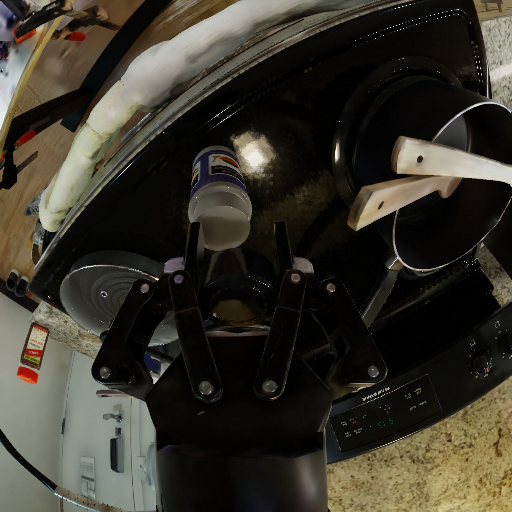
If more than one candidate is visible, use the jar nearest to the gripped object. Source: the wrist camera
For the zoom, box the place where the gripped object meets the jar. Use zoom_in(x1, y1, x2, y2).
zoom_in(180, 150, 350, 320)
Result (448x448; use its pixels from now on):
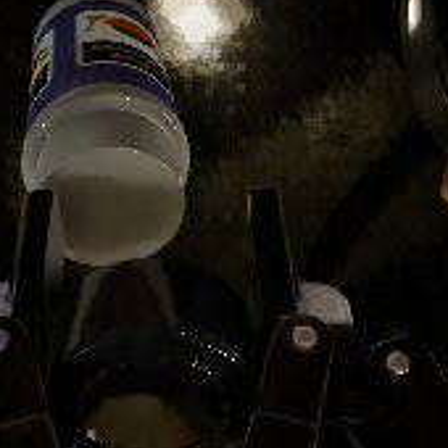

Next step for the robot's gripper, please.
Tilt the gripped object's rear end 5° right and 4° to the far side, pivoting on its leading end. Move the gripped object 0.61 cm left and 0.76 cm to the near side. Then push it straight on.

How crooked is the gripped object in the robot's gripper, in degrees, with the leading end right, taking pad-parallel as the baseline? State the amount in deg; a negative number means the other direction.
-1
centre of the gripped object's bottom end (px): (151, 335)
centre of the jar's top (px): (110, 211)
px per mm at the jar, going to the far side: 3.1
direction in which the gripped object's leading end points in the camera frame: [-0.07, -0.64, 0.77]
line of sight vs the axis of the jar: 38°
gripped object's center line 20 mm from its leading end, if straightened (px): (163, 407)
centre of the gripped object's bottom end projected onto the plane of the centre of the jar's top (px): (136, 230)
